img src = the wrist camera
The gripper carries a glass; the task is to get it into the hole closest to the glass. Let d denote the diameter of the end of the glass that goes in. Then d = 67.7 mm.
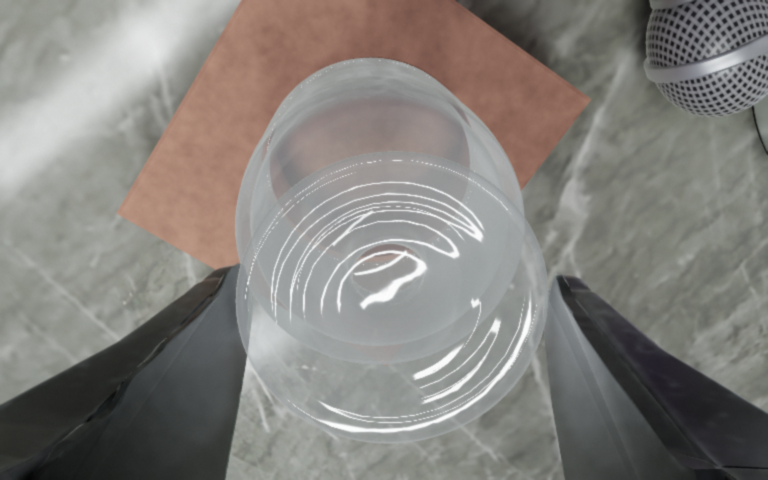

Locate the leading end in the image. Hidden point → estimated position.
[370, 167]
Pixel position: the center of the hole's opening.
[371, 161]
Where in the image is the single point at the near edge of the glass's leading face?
[358, 58]
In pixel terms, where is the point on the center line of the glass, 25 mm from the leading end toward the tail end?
[373, 186]
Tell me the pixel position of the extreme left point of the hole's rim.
[268, 173]
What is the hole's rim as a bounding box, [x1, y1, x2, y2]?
[267, 57, 473, 256]
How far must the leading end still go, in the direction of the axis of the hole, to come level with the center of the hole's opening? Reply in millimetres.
24.9 mm
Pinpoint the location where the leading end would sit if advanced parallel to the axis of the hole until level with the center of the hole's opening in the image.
[368, 146]
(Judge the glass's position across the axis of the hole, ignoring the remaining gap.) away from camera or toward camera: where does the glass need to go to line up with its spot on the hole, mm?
away from camera, 5.4 mm
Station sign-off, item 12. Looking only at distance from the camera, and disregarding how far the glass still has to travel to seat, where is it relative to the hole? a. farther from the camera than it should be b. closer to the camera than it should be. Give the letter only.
b
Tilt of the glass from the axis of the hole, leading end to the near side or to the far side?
far side
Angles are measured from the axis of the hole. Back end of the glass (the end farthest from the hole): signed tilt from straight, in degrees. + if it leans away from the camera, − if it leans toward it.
-3.9°
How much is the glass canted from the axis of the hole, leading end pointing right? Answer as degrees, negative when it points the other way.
-0.8
